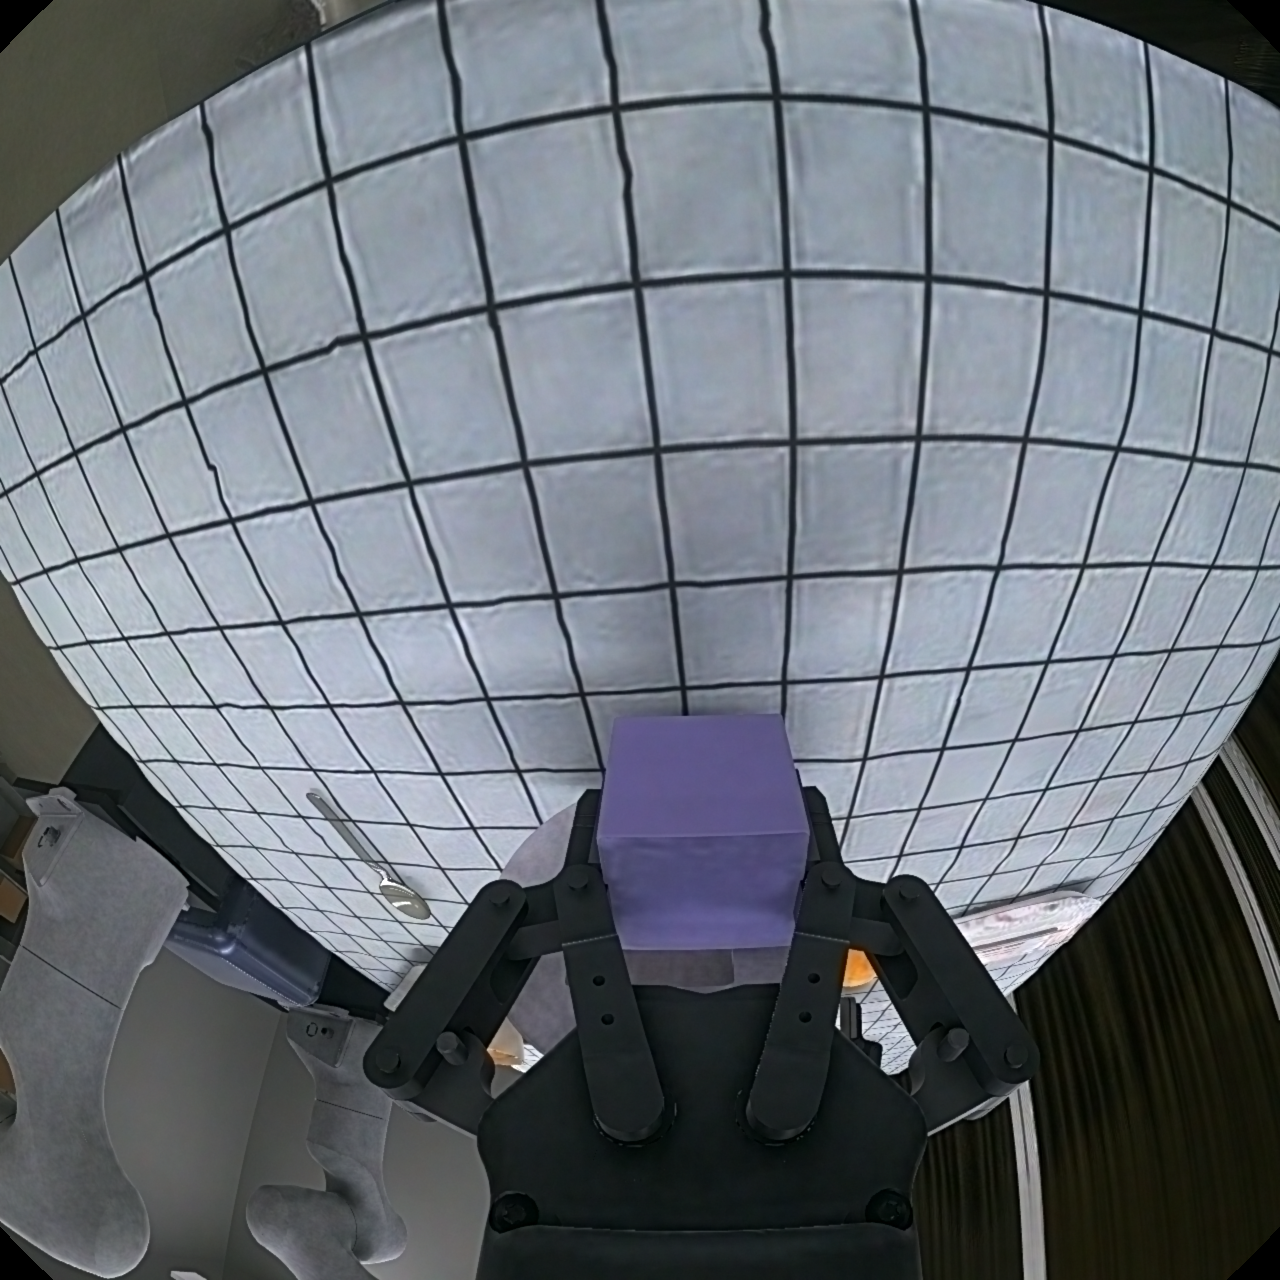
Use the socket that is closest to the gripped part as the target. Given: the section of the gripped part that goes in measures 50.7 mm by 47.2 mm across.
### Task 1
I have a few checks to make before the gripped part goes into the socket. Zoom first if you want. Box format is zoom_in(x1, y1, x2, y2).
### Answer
zoom_in(440, 650, 930, 1140)
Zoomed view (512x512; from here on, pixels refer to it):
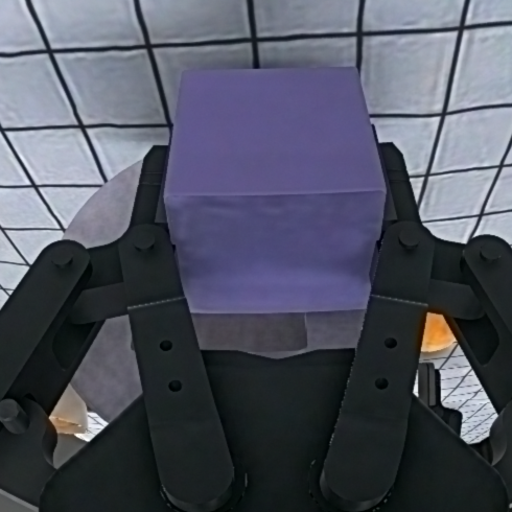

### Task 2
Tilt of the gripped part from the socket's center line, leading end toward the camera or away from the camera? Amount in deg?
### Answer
Toward, 11°

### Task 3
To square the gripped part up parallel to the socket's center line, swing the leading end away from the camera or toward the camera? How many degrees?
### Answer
Away, 11°

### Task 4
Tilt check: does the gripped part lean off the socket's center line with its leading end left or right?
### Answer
Left

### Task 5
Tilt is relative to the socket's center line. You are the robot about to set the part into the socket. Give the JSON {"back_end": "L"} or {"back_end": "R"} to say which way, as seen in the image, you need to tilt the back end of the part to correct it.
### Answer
{"back_end": "L"}

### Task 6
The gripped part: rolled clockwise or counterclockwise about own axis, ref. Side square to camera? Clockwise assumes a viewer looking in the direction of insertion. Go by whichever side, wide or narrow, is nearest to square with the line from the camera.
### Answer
Counterclockwise

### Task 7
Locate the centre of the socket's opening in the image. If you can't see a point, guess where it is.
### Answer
[219, 279]

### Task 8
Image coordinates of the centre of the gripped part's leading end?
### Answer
[274, 249]

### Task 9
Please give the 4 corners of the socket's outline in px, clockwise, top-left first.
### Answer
[145, 214], [301, 209], [307, 350], [129, 350]

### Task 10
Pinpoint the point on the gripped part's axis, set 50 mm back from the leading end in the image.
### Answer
[276, 122]

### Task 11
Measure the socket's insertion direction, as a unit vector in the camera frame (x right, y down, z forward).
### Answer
[0.13, 0.76, 0.63]

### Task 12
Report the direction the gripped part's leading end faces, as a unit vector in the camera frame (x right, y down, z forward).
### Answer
[0.06, 0.88, 0.47]

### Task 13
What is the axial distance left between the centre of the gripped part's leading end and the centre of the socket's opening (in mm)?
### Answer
15.7 mm

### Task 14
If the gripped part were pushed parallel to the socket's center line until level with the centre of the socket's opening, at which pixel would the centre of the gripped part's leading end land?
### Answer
[276, 270]

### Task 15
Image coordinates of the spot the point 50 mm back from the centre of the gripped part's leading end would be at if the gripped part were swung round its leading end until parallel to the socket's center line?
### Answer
[264, 153]
